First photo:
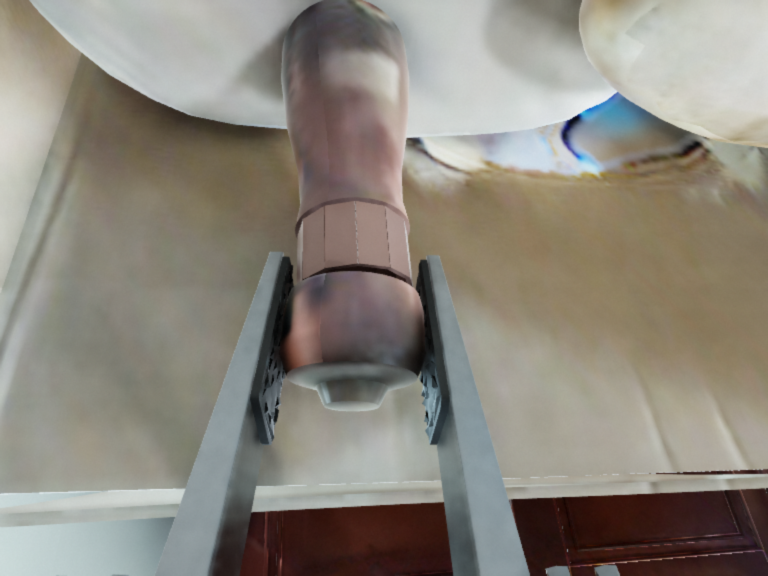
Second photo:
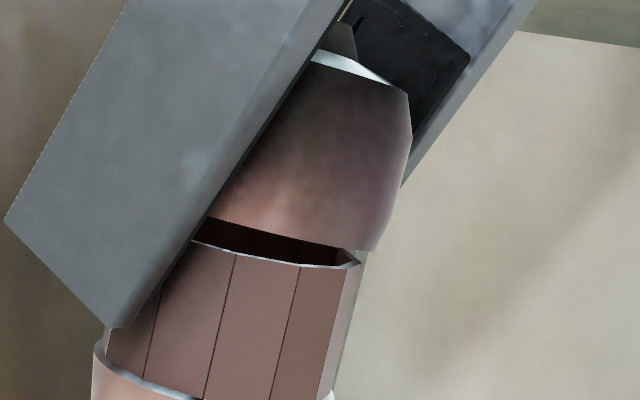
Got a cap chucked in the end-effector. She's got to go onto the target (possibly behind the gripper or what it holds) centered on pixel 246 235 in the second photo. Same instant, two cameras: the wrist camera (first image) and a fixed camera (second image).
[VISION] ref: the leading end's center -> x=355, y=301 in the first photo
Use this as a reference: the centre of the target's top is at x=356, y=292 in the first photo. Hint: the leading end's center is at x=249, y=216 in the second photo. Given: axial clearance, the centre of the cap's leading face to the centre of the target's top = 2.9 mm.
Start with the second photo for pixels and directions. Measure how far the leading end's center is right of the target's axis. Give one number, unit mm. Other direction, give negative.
-0.1
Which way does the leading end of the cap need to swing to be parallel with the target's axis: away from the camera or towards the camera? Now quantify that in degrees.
3.7 degrees away
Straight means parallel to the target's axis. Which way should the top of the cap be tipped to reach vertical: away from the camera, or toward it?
toward
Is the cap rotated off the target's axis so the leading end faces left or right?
left
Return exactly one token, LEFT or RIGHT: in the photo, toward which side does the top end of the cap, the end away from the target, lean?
RIGHT
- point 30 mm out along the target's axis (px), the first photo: x=361, y=393
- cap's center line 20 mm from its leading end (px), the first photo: x=352, y=367
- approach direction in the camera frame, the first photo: [-0.07, -0.90, 0.43]
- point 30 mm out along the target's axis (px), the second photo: x=292, y=34
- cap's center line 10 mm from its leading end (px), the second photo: x=267, y=150
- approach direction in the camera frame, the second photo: [-0.23, 0.97, 0.11]
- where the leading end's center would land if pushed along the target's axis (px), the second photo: x=245, y=234
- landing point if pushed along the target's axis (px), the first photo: x=354, y=292
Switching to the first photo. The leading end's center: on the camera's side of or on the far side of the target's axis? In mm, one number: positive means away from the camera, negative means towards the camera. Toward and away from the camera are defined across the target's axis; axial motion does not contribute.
0.4
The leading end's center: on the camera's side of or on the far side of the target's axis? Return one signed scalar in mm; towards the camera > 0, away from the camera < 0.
-0.4
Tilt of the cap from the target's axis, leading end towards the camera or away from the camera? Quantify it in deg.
0.3 degrees towards
